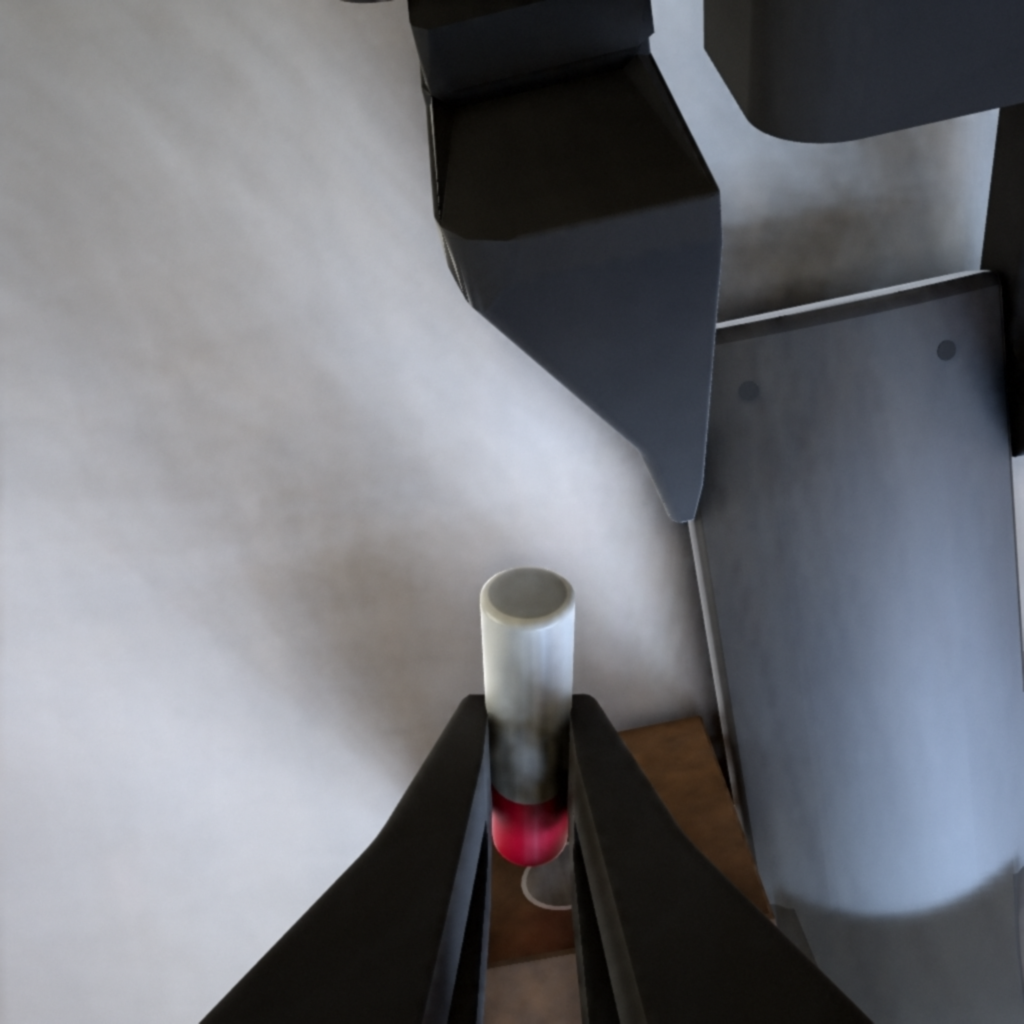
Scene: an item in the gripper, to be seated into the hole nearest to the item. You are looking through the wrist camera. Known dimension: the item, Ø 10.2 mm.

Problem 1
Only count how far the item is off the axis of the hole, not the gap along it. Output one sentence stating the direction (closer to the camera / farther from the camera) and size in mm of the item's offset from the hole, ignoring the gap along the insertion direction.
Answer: The item is 0.7 mm farther from the camera.
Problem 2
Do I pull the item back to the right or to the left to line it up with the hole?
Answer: right
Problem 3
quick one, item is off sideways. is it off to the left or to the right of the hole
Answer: to the left
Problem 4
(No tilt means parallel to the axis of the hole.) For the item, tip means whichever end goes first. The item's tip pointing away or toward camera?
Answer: away
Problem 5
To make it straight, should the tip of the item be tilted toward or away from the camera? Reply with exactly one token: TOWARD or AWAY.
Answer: TOWARD
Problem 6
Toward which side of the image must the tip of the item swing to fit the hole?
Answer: Right
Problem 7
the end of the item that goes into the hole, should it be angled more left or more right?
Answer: right
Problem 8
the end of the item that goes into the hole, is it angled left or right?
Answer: left
